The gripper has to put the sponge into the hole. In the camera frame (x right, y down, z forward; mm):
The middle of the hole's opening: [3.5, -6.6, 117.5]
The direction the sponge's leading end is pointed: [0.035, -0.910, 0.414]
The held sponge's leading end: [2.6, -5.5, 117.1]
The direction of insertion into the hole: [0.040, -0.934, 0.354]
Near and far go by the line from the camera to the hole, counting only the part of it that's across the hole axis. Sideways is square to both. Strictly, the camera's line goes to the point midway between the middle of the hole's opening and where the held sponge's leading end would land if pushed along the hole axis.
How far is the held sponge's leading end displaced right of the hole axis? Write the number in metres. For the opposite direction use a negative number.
-0.0008

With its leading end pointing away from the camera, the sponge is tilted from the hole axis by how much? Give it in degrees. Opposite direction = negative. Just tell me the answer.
4

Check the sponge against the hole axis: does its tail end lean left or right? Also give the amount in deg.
0 degrees

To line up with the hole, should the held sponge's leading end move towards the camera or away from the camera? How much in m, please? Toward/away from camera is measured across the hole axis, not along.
0.0000 m
